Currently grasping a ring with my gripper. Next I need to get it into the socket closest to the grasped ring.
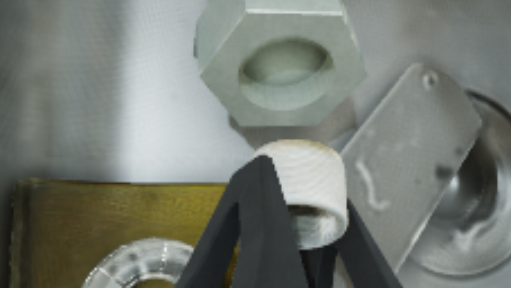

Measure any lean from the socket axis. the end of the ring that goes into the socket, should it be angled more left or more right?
left
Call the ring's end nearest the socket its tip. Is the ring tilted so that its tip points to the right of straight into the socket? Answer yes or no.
yes
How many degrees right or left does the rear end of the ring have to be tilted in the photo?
9° right.
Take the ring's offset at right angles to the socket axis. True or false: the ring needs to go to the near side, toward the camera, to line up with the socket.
True
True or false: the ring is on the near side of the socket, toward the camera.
False
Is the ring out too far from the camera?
Yes
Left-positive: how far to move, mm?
-2.3 mm
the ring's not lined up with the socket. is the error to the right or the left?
to the left
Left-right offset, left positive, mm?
2.3 mm
